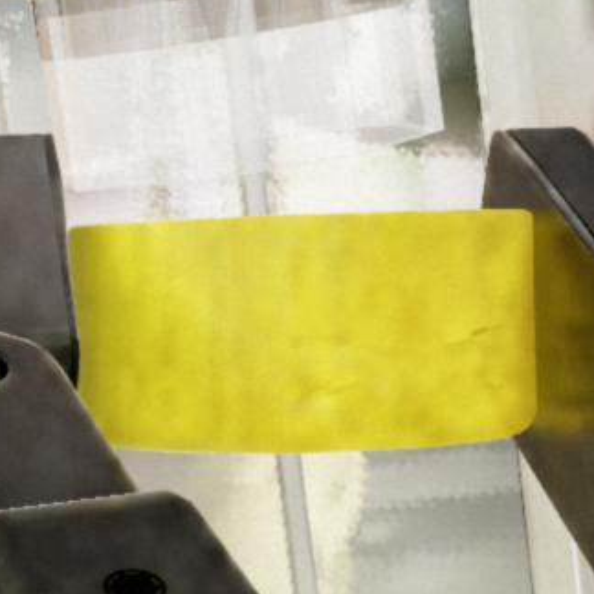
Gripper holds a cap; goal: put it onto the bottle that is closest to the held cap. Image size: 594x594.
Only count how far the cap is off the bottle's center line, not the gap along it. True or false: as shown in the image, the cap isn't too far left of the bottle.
True
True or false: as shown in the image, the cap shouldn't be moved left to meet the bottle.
False
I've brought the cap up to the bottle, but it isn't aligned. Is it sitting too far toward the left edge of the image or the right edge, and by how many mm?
The right edge, 3 mm
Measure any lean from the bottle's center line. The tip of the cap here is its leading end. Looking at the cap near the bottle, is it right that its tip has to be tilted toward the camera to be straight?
Yes
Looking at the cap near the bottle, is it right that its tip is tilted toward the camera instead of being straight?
No
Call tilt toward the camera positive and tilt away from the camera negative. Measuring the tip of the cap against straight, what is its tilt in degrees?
-8°
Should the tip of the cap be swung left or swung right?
It should be swung left.
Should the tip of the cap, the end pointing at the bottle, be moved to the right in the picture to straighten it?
No
